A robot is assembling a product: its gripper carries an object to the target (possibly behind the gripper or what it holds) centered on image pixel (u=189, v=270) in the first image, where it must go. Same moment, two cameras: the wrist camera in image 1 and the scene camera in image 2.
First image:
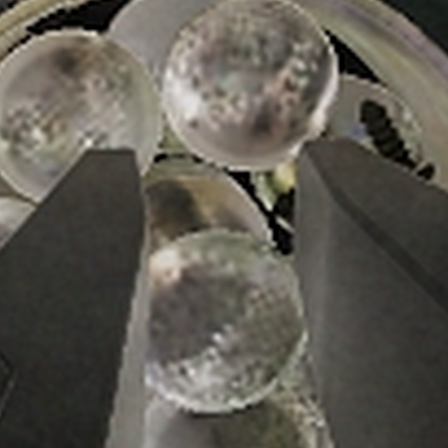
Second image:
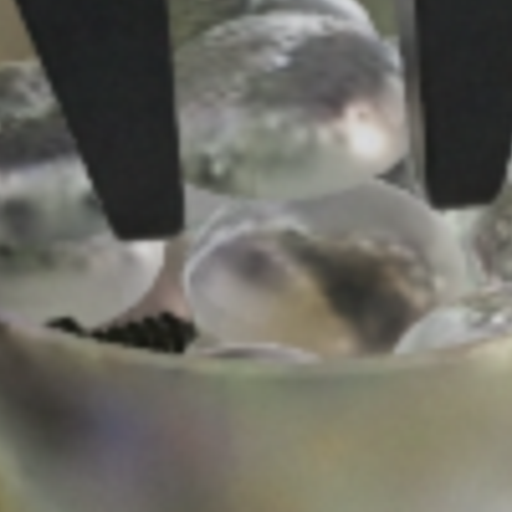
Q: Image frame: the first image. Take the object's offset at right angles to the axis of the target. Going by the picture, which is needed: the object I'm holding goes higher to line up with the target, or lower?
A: higher

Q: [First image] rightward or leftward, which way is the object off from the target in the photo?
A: rightward

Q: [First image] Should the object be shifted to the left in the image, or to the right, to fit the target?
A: It should be shifted to the left.

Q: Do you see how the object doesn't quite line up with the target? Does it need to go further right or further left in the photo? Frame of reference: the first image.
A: It needs to go further left.
